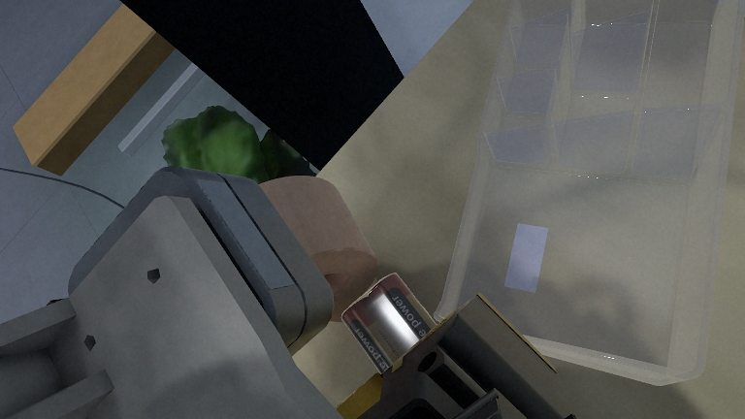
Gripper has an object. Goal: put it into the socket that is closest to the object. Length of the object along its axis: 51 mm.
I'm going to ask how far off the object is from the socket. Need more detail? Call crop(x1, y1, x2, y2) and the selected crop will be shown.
crop(200, 130, 470, 400)
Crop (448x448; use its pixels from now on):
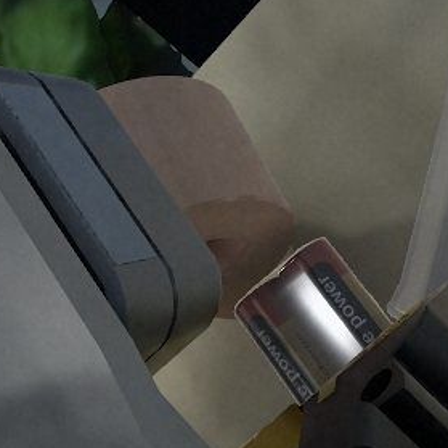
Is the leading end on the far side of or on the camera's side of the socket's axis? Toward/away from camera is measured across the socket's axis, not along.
far side
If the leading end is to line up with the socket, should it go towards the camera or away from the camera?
towards
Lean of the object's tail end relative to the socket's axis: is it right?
yes
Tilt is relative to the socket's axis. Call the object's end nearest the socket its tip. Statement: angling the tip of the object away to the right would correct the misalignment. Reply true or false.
true
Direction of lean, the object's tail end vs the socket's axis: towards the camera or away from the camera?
away
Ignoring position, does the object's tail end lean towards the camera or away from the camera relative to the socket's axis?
away
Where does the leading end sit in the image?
[276, 269]
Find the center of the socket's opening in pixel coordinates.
[178, 281]
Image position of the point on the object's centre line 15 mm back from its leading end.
[314, 321]
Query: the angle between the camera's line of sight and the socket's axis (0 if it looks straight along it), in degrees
66
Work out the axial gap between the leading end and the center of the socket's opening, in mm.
5
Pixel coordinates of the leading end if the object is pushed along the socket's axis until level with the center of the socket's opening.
[267, 253]
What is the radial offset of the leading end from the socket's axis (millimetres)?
23
